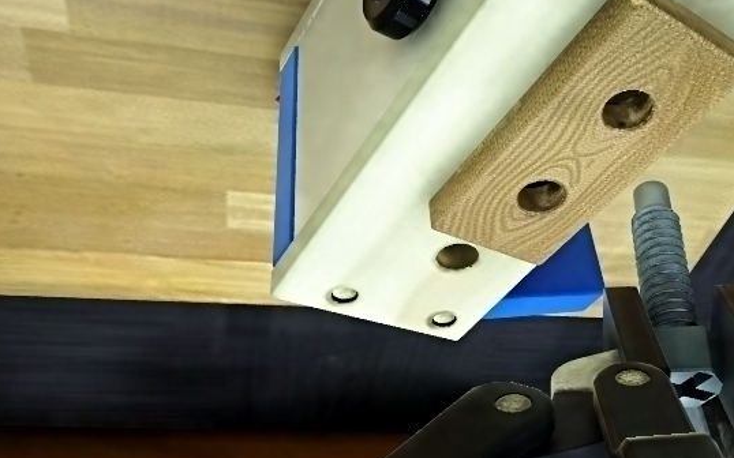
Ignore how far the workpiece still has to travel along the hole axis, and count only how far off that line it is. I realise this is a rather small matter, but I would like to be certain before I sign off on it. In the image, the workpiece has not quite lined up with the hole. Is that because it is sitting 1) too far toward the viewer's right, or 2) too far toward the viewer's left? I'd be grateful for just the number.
2

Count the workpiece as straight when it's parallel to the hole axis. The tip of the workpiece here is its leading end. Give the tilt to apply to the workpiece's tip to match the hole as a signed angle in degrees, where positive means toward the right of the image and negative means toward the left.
-7°

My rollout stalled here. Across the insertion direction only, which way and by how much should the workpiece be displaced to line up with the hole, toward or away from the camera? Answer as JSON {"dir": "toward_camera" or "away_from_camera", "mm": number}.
{"dir": "toward_camera", "mm": 1.8}

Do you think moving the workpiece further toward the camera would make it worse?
No

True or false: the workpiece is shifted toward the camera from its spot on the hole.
False
